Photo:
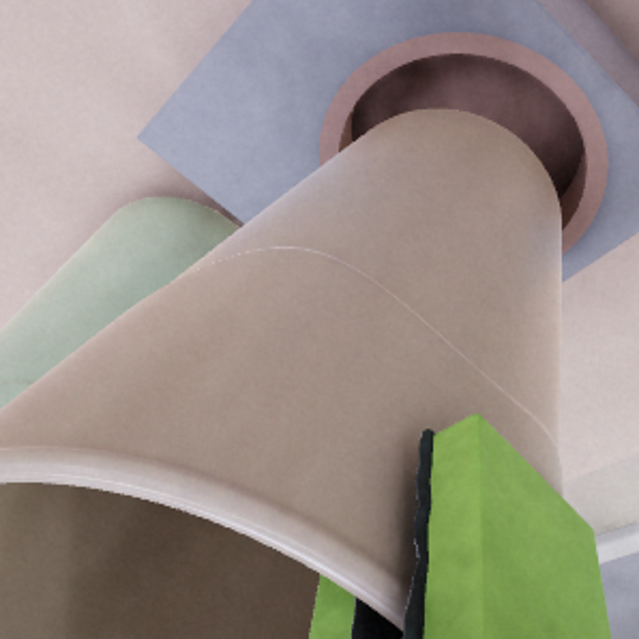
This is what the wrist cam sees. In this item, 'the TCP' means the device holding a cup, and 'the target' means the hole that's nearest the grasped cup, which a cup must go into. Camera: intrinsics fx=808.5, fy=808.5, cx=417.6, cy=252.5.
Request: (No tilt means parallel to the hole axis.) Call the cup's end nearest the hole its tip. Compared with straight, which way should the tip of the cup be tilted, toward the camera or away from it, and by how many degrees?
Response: Toward the camera, 8.5°

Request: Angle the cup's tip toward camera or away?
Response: toward

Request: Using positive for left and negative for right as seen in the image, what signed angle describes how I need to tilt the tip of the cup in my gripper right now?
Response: 7.1°

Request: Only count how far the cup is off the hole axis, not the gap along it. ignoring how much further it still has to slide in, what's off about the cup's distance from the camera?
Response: it's too far
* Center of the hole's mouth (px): (460, 172)
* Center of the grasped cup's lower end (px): (445, 219)
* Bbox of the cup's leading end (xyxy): [335, 107, 561, 318]
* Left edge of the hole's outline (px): (338, 150)
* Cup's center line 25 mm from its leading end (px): (425, 257)
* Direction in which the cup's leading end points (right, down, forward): [0.23, -0.43, 0.87]
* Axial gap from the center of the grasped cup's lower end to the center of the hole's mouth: 7.4 mm
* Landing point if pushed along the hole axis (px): (447, 205)
